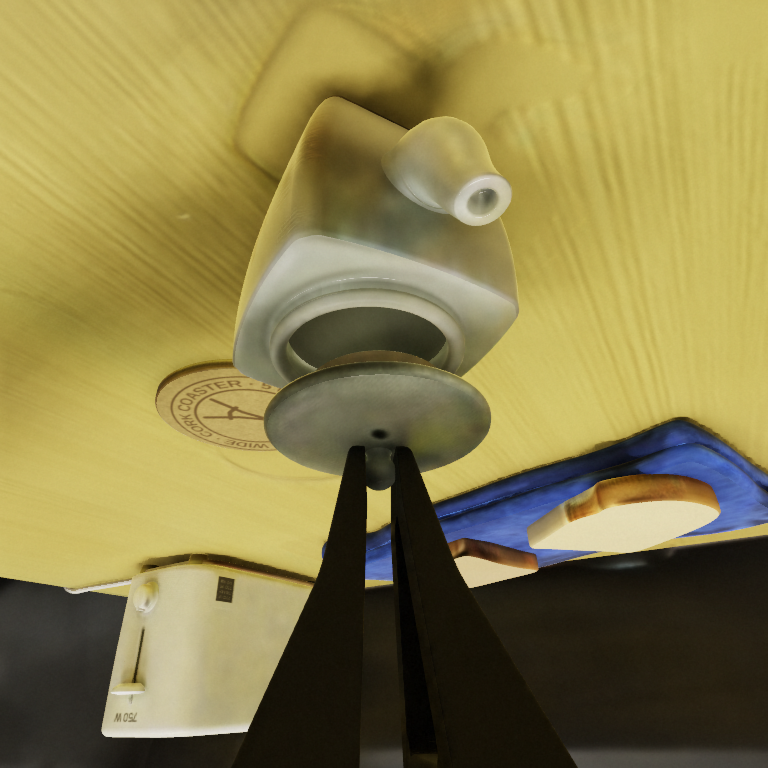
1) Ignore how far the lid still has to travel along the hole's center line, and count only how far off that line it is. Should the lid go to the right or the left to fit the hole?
It should go to the left.
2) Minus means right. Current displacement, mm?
-2 mm
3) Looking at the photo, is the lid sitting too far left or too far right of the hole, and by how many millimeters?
Too far right, 2 mm
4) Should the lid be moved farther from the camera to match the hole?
No
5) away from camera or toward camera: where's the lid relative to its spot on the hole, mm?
away from camera, 9 mm
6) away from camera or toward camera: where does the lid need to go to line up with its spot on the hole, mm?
toward camera, 9 mm
